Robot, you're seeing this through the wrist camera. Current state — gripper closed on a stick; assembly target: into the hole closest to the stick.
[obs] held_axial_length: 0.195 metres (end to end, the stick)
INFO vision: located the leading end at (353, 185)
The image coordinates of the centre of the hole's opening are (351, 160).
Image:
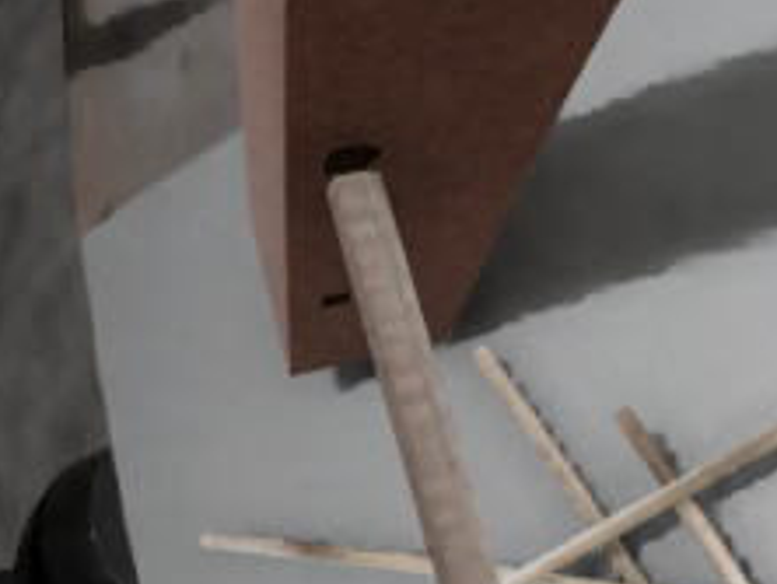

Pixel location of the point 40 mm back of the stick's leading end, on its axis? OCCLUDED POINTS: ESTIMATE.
(444, 503)

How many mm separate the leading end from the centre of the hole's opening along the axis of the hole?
5.2 mm

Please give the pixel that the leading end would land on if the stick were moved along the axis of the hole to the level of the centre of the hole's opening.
(343, 150)

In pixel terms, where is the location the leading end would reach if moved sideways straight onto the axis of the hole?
(361, 195)

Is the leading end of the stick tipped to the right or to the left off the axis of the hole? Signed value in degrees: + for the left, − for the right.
0

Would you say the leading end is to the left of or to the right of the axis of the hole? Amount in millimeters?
left, 0.6 mm

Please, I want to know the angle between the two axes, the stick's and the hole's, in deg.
0°
